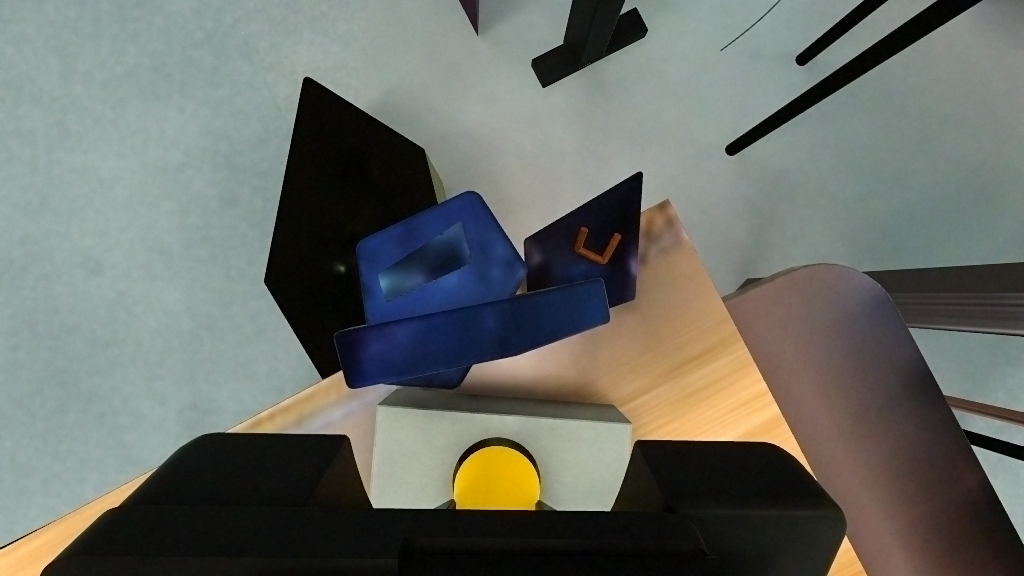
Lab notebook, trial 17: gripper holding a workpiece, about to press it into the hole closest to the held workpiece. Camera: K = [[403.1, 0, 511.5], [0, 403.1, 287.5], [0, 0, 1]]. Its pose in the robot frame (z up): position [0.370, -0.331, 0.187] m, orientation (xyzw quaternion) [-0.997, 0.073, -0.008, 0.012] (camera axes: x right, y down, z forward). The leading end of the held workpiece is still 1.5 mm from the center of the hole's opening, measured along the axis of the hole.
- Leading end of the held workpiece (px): (497, 487)
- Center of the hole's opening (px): (496, 481)
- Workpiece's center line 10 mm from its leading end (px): (496, 501)
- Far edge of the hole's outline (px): (494, 526)
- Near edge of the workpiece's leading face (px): (499, 445)
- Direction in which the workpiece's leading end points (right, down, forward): [-0.01, 0.00, 1.00]
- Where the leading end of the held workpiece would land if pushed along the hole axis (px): (497, 486)
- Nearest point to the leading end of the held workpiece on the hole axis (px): (496, 483)
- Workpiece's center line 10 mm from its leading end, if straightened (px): (496, 500)
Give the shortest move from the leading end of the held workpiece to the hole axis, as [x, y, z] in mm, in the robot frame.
[0.0, 1.7, 0.0]
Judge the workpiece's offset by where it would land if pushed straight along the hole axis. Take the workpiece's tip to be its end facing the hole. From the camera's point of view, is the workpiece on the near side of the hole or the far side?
The far side.
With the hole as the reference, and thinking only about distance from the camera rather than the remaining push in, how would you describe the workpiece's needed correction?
Closer to the camera
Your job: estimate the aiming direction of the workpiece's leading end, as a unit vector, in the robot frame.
[0.01, 0.02, -1.00]
